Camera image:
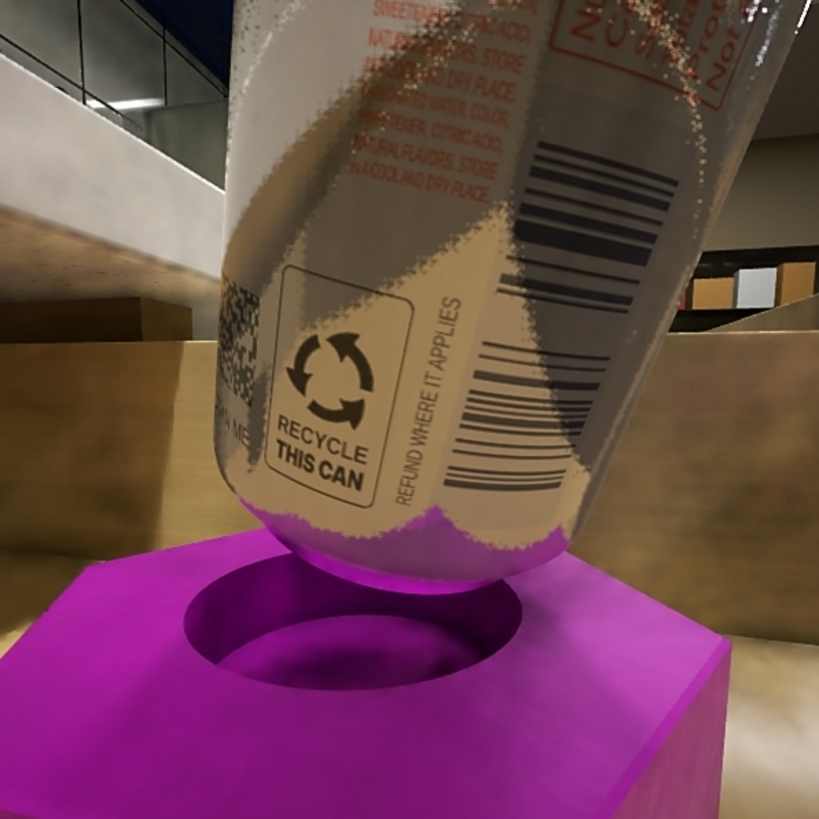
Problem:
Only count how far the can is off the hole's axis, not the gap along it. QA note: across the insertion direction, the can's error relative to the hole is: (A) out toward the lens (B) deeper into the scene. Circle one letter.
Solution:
A

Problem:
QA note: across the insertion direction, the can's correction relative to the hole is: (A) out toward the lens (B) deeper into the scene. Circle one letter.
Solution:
B

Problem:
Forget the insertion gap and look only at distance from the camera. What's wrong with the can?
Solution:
Too close to the camera.

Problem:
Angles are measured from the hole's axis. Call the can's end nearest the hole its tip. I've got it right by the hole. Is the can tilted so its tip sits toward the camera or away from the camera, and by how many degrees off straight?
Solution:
Tip away from the camera, 20.1°

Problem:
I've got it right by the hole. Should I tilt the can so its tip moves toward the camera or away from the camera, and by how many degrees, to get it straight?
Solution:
Tip toward the camera, 20.1°

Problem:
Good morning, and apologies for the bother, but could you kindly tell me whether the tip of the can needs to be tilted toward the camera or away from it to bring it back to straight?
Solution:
Toward

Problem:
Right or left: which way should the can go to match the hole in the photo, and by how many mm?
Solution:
Left, 6 mm

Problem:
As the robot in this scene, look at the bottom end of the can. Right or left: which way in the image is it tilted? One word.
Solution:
left

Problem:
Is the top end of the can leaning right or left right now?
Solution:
Right
